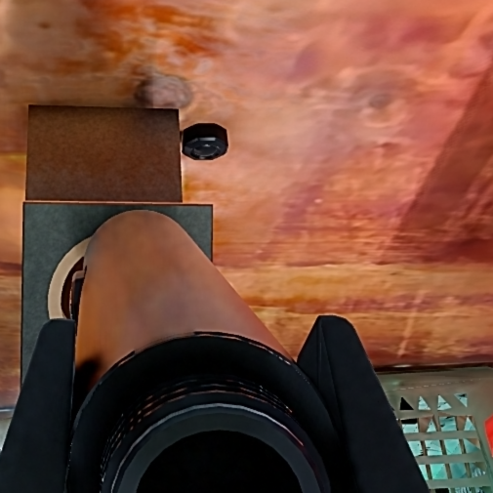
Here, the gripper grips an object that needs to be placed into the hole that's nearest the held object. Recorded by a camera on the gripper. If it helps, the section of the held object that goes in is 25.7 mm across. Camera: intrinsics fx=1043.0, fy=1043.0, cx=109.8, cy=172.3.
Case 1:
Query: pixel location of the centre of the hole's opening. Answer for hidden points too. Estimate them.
(118, 301)
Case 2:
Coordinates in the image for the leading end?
(140, 266)
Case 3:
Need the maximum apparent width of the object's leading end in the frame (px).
114 px
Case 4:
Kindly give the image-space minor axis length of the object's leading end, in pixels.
112 px
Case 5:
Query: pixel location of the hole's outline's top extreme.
(118, 243)
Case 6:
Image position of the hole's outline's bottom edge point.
(118, 359)
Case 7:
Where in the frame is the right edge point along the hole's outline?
(176, 301)
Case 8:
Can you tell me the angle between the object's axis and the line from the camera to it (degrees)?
8°
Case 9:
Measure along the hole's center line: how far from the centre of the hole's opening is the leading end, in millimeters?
Unclear from nearly end-on: probably 4 to 30 mm. A look from the side would help.
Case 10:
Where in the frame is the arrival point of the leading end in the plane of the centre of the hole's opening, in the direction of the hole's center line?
(136, 263)
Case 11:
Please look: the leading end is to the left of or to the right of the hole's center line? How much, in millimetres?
Right, 4 mm
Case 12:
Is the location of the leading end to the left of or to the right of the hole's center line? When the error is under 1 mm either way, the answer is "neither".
Right
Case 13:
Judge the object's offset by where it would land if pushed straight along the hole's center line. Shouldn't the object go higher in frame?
No
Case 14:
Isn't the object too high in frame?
Yes
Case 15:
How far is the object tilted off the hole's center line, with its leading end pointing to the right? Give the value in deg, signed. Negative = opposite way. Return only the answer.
3
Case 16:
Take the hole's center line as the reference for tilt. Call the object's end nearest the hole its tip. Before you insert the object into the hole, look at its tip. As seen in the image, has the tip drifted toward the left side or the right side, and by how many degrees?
The right side, 3 degrees
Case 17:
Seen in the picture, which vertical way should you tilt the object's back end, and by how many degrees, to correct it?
Up, 4°
